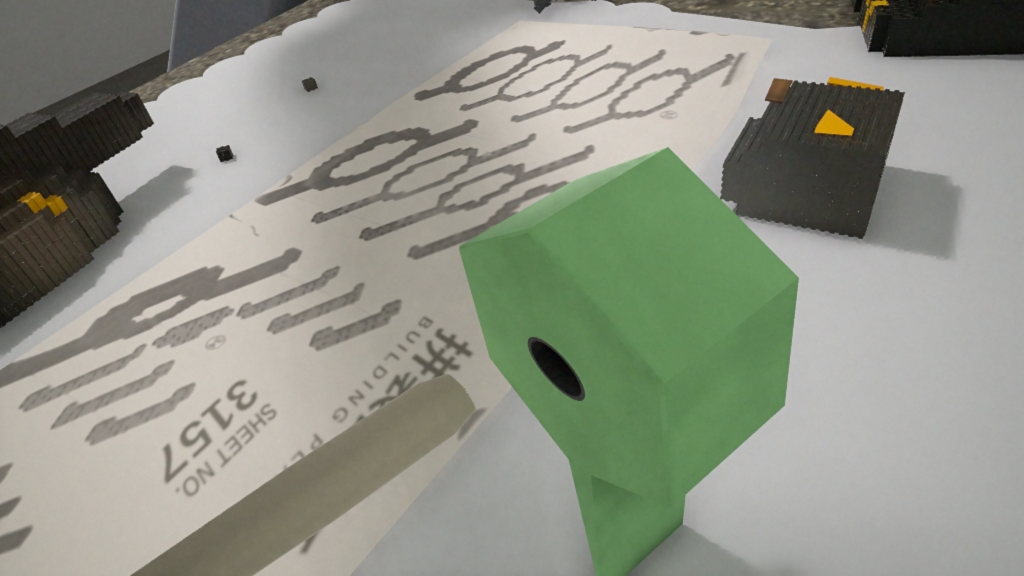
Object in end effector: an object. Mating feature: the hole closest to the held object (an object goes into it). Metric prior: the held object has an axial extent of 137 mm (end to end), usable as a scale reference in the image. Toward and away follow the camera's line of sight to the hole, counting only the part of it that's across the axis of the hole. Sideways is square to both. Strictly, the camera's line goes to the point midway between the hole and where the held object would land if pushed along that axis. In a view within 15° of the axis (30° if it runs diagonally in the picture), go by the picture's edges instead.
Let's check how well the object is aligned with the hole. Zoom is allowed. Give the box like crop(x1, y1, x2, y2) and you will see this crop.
crop(220, 86, 710, 576)
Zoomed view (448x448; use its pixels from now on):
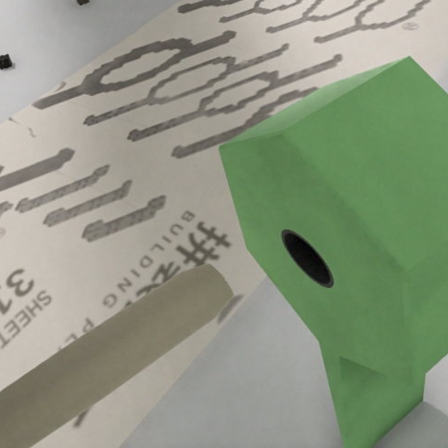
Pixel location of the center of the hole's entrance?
(306, 258)
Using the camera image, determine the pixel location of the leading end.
(224, 276)
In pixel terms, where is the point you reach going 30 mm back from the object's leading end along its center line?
(77, 377)
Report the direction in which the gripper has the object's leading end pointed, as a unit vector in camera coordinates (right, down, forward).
[0.78, -0.50, 0.38]
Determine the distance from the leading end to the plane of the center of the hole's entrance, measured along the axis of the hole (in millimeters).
15.6 mm
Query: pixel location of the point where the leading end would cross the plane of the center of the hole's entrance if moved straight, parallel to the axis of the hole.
(289, 232)
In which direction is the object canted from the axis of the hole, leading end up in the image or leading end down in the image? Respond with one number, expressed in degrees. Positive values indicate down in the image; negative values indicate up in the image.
0
